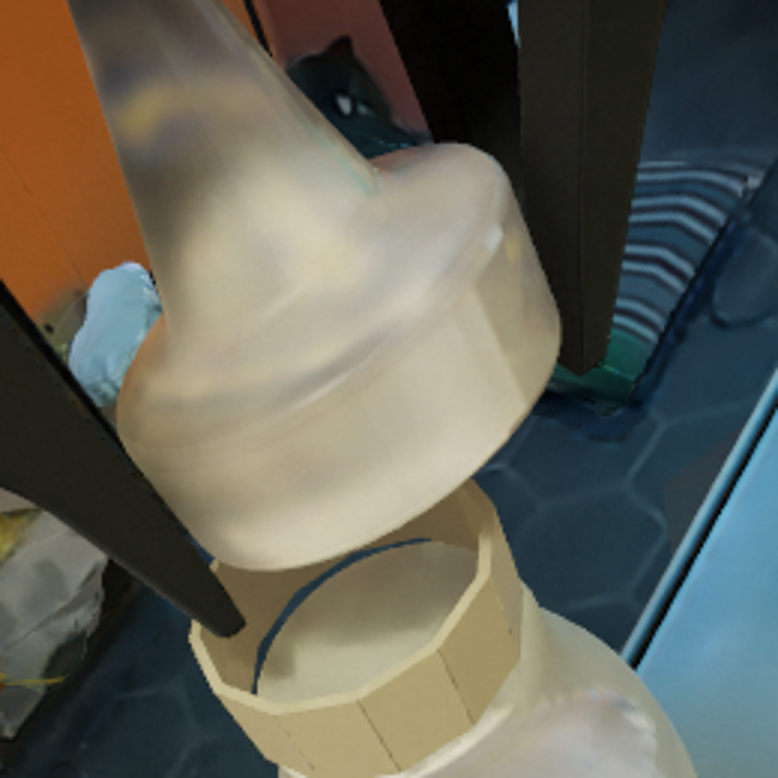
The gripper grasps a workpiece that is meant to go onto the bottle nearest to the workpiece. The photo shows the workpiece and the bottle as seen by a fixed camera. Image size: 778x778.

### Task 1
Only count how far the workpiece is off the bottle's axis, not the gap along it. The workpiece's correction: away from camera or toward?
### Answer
Toward the camera.
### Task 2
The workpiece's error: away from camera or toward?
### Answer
Away from the camera.
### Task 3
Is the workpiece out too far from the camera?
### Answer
Yes
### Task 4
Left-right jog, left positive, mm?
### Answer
10.5 mm
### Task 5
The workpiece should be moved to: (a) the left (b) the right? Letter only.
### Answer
a
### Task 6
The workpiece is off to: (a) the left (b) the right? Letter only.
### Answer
b
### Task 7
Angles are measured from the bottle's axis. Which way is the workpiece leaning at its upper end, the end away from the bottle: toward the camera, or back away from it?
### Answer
Back away from it
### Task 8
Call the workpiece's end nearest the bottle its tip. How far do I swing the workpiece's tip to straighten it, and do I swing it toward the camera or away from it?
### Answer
10°, away from the camera
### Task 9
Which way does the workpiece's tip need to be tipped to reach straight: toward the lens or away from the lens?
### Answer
Away from the lens, by 10°.
